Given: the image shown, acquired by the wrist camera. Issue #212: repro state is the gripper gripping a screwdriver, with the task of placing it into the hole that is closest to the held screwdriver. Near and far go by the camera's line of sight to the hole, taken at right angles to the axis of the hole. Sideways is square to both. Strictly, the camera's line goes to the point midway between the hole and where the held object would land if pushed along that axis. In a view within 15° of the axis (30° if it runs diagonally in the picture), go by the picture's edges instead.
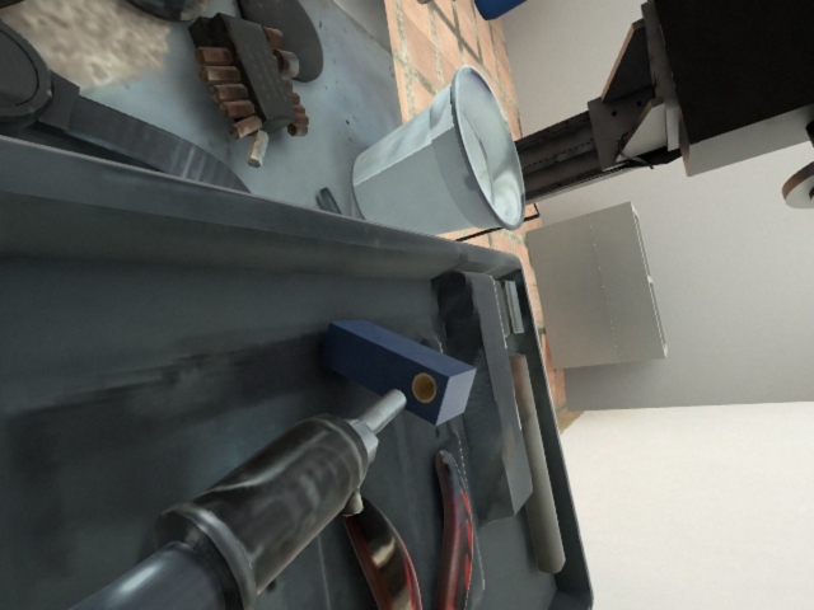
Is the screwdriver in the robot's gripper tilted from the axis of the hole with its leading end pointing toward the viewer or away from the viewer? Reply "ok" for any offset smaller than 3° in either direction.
ok
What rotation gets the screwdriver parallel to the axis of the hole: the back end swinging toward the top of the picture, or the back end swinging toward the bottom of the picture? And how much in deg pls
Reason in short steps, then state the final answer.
Leading end at (397, 398)
50 mm back along its center line: (300, 481)
If it were straight, that would be at (283, 437)
The difference has a component of 47.2 px toward the bottom of the picture
At about 4.12 px/mm, that's 47.2 / 4.12 = 11.5 mm
Its back end leans asin(11.5 / 50) = 13° that way, so its leading end points toward the top of the picture
So: Up, 13°
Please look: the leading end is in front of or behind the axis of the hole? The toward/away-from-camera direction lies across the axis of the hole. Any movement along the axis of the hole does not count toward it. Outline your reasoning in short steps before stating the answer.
Leading end at (397, 398), hole at (424, 387)
Gap along the axis ≈ 14.9 mm
Pushed straight in, it lands at (419, 390)
Its miss has a component of 4.9 px away from the viewer
Scale that way ≈ 2.17 px/mm
Offset = 4.9 / 2.17 = 2.3 mm
So: Behind
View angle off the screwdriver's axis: 39°
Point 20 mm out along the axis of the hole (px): (393, 398)
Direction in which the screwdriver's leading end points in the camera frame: [0.46, -0.22, 0.86]
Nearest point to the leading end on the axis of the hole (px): (402, 395)
